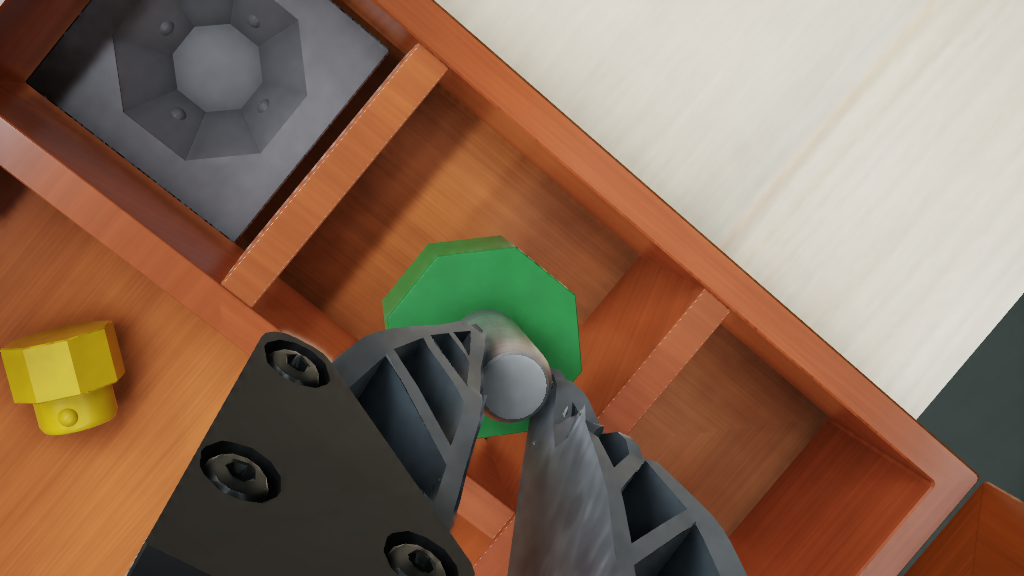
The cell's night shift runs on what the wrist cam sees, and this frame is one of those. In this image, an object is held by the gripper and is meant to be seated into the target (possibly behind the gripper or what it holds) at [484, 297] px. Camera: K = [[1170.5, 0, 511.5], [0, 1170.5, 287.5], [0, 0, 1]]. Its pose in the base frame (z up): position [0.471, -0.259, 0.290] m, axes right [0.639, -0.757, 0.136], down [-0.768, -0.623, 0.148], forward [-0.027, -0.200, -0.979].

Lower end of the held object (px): (473, 325)
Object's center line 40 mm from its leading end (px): (508, 378)
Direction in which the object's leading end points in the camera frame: [-0.15, -0.15, 0.98]
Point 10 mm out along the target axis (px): (491, 307)
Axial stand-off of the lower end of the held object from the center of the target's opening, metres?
Hard to tell when looking along the axis: roughly 0.0000 to 0.0140 m. A side view would settle it.
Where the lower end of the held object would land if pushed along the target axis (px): (471, 321)
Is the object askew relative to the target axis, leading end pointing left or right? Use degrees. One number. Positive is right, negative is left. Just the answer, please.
-0.9
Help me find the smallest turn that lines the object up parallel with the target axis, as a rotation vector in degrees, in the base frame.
[-1, 0, 0]
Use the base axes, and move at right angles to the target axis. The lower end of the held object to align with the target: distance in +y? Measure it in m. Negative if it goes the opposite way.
0.0010
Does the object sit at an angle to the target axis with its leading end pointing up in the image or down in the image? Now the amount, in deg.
Up, 0.2°
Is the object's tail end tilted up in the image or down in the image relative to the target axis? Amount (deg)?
Down, 0.2°
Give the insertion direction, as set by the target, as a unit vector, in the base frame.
[0.00, 0.00, -1.00]
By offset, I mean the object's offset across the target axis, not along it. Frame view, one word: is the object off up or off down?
down
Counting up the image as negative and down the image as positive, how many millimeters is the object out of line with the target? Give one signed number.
+4.2 mm
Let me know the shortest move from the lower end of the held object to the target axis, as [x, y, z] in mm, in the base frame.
[4.7, 1.0, 0.0]
